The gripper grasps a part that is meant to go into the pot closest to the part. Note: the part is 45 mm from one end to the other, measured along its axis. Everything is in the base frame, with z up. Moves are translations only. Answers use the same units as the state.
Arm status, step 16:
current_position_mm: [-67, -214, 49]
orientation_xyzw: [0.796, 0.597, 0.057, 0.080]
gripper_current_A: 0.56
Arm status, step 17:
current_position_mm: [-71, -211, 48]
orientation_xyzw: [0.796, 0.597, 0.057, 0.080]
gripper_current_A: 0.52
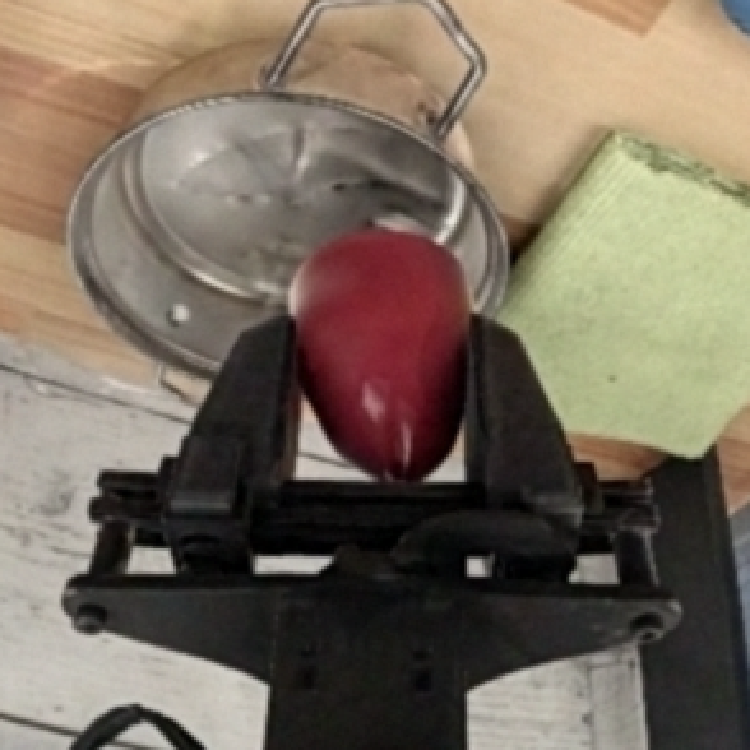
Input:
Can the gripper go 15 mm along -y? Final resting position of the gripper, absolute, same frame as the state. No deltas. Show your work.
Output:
Now at [-71, -211, 48]
Move by [0, -15, 0]
x: -71 + 0 = -71
y: -211 - 15 = -226
z: 48 + 0 = 48
Answer: [-71, -226, 48]
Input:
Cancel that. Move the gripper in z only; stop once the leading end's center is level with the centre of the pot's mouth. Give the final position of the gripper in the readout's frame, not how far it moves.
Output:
[-71, -211, 46]
